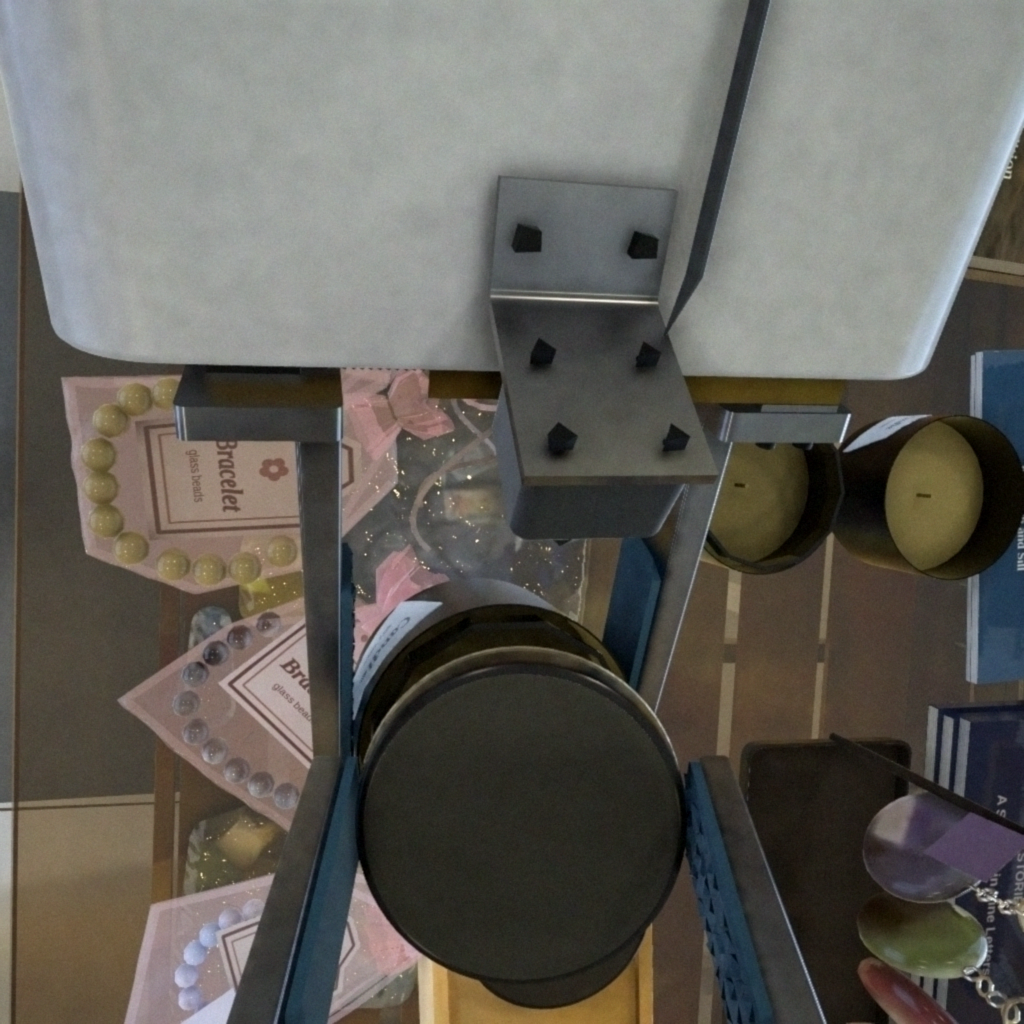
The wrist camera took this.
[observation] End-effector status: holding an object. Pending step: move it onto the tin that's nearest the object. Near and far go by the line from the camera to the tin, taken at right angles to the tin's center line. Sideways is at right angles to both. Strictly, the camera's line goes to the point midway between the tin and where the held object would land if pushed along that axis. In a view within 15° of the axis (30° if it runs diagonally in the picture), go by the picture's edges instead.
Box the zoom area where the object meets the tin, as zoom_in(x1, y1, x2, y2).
zoom_in(230, 400, 830, 1000)
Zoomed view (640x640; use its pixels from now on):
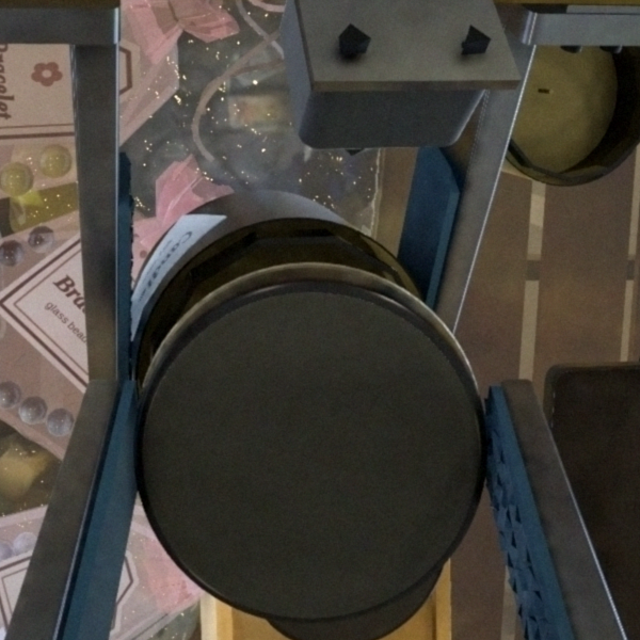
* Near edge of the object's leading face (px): (225, 283)
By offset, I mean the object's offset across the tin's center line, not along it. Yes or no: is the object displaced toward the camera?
No
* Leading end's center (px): (309, 433)
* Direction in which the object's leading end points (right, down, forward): [-0.01, -0.07, 1.00]
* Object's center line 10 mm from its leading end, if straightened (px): (322, 456)
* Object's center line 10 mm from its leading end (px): (311, 456)
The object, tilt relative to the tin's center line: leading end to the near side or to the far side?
Far side
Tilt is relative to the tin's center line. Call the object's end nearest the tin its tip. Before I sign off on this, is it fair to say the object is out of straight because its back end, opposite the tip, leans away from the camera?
No
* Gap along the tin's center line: 8.6 mm
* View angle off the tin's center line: 24°
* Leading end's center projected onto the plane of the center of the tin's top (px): (300, 415)
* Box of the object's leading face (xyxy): [136, 262, 482, 599]
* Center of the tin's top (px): (297, 376)
